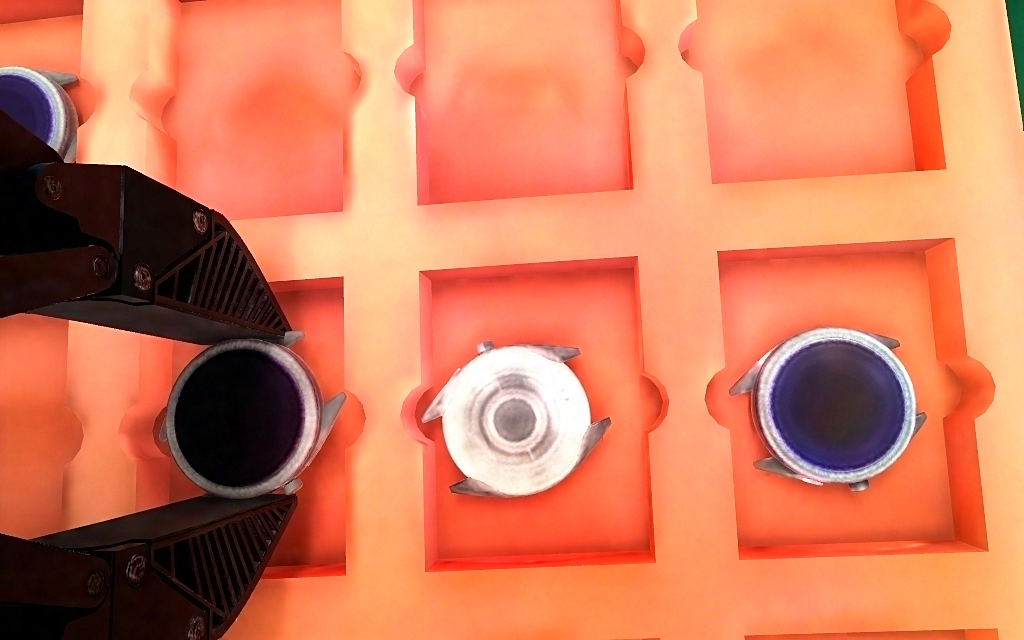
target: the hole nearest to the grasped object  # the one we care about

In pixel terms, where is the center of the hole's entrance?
(240, 428)
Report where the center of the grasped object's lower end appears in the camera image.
(256, 416)
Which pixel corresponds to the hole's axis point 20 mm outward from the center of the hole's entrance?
(201, 431)
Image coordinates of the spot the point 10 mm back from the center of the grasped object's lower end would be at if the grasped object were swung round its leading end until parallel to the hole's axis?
(238, 417)
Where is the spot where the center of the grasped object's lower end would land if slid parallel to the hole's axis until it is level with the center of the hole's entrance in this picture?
(258, 416)
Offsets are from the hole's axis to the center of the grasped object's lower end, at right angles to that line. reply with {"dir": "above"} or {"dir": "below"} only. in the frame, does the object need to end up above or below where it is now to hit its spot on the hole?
{"dir": "below"}
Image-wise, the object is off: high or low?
High
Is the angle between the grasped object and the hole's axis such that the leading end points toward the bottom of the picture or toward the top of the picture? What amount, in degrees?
Down, 1 degree
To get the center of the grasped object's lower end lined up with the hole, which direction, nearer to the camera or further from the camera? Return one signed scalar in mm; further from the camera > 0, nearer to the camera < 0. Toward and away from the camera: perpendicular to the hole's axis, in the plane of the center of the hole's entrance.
5.4
